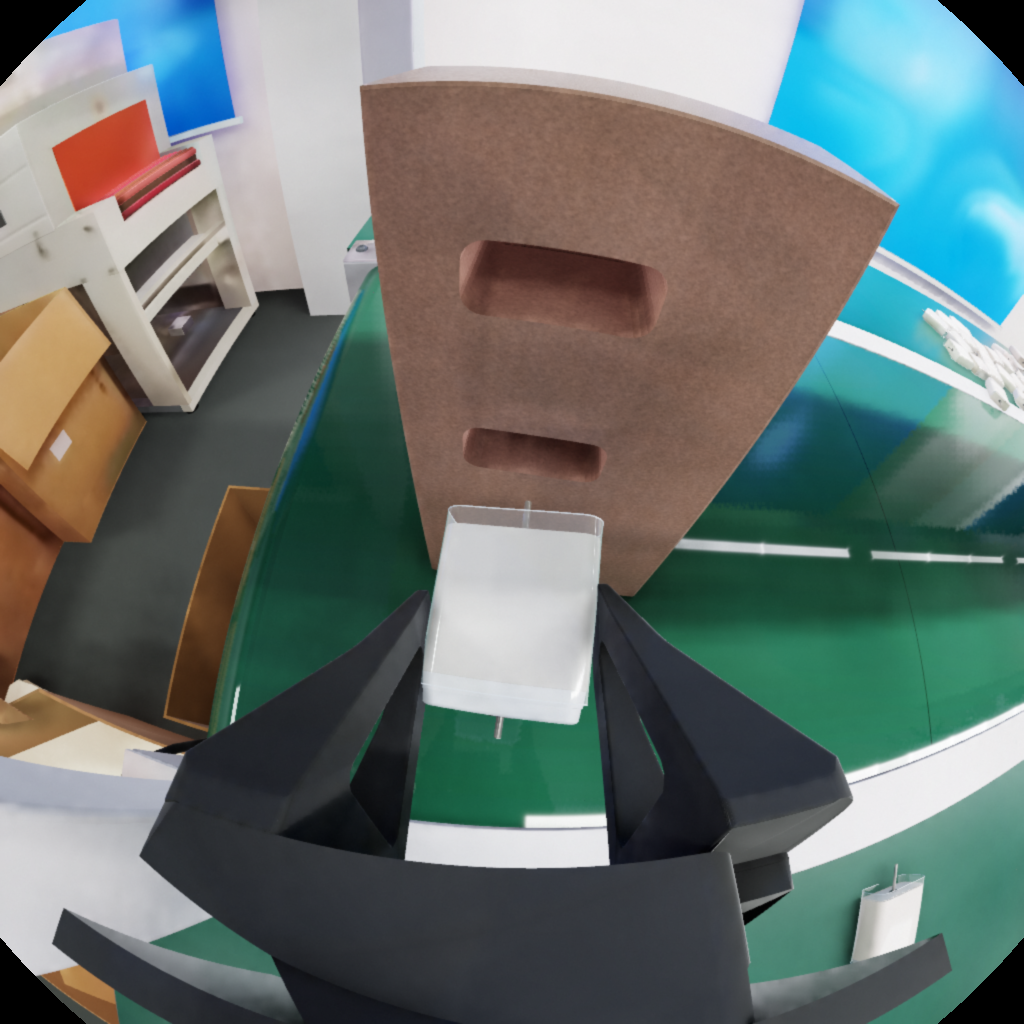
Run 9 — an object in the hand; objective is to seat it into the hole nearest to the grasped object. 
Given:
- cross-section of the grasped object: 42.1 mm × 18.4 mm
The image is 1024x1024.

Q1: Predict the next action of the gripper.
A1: Swing the object's rear end 9° toward the viewer, pivoting on its leading end. Twist it 10° clockwise, as seen from its rear end. Then push it straight in.

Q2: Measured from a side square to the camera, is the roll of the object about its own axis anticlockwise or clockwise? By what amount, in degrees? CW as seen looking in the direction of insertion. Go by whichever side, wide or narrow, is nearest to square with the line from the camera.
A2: Anticlockwise, 8°

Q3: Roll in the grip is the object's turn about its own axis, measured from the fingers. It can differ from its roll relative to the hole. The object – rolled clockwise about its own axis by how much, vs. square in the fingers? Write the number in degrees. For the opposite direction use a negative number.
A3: -7

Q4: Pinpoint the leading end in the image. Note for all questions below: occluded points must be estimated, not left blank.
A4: (528, 501)

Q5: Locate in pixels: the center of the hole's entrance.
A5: (533, 456)

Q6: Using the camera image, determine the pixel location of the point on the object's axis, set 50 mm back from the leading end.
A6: (504, 684)

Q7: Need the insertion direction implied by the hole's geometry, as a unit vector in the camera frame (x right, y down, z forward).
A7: [0.13, -0.85, 0.51]

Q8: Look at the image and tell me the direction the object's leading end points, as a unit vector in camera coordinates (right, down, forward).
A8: [0.13, -0.92, 0.37]

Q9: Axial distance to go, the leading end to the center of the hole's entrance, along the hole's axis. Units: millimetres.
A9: 16.0 mm

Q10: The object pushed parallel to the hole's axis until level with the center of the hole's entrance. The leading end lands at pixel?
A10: (534, 456)
